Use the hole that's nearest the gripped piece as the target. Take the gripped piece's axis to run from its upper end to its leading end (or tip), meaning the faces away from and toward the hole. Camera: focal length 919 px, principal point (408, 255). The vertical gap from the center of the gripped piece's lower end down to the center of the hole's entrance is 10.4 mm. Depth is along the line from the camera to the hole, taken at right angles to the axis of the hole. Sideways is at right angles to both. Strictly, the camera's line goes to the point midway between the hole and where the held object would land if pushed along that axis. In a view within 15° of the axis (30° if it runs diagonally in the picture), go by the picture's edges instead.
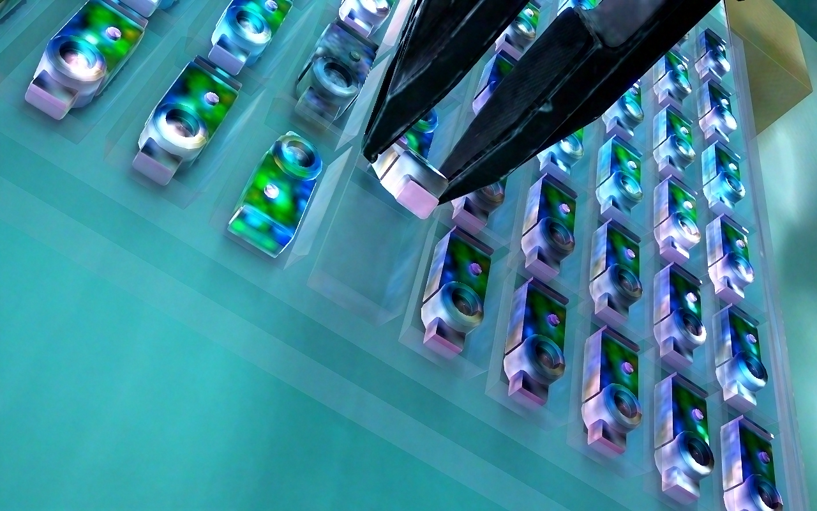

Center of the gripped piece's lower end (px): (398, 191)
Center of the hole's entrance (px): (380, 230)
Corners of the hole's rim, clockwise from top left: (361, 150), (434, 199), (401, 319), (315, 266)
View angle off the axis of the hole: 50 deg
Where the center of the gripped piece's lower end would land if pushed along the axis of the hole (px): (373, 218)
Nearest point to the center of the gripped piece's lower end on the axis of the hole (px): (405, 203)

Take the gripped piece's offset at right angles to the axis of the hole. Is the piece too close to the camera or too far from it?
Too far

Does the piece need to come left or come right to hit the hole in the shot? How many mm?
Right, 2.9 mm

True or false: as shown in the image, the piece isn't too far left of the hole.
False

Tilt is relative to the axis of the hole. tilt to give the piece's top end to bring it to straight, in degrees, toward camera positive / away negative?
+31°
